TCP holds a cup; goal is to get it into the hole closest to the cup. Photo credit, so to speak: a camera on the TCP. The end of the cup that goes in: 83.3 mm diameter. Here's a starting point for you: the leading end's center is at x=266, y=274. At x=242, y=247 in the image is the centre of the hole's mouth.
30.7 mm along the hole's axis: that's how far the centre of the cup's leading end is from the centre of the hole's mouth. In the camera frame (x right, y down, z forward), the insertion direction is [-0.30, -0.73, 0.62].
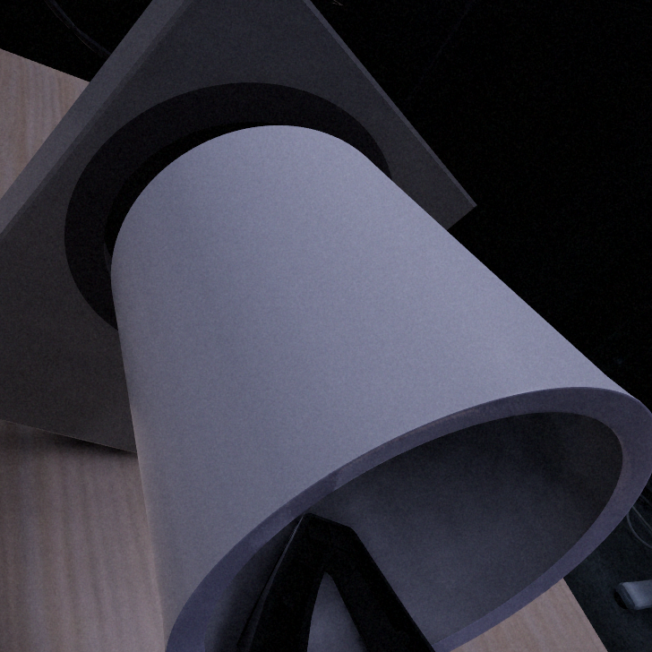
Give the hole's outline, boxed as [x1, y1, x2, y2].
[104, 122, 364, 337]
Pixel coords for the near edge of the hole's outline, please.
x=199, y=130
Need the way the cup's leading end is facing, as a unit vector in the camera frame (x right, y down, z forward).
[-0.35, -0.62, 0.70]
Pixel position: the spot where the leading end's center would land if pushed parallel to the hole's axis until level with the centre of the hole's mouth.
x=243, y=211
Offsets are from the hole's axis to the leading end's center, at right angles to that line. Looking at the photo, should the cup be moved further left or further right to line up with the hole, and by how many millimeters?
Further left, 4.2 mm
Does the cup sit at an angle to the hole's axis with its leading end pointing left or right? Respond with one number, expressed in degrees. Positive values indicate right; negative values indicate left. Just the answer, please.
-5
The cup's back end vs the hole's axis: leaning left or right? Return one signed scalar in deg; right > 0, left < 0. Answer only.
+5
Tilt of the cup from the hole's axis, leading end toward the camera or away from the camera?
away
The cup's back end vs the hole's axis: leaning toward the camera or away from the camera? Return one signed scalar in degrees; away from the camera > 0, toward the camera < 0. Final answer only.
-7
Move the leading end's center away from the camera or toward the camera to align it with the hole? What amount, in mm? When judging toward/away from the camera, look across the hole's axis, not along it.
13.7 mm away
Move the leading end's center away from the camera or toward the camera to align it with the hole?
away
